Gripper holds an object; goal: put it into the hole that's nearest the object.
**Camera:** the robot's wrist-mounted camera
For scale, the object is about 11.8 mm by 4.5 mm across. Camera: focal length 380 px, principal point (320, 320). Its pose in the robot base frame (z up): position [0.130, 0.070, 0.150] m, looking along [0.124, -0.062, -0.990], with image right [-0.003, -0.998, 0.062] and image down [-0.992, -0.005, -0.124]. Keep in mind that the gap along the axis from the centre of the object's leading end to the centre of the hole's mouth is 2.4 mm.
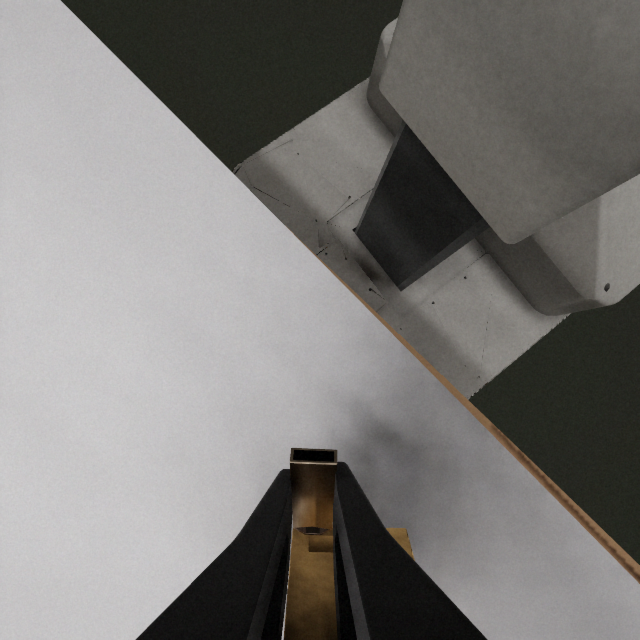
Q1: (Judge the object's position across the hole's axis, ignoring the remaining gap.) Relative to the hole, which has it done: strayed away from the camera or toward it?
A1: away
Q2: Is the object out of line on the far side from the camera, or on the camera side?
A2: On the far side from the camera, 3.2 mm.
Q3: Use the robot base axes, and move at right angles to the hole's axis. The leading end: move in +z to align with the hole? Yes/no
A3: Yes
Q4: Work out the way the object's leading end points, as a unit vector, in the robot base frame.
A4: [-0.73, -0.02, -0.69]
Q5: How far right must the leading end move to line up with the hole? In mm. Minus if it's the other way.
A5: 5.6
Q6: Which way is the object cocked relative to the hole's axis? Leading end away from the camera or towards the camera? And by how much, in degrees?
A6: Away, 19°
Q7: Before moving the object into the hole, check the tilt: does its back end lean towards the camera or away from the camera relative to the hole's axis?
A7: Towards
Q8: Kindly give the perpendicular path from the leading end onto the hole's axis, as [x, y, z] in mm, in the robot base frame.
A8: [-1.5, -5.2, 3.4]
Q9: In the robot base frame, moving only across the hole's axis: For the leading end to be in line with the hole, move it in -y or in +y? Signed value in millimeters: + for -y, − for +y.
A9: 5.2
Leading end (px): (312, 527)
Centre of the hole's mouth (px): (330, 543)
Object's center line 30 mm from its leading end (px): (313, 472)
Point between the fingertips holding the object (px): (313, 482)
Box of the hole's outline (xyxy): [308, 535, 353, 552]
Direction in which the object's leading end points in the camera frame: [-0.02, 0.81, 0.59]
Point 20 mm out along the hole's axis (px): (332, 489)
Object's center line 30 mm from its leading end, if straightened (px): (315, 444)
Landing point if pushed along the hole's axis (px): (312, 534)
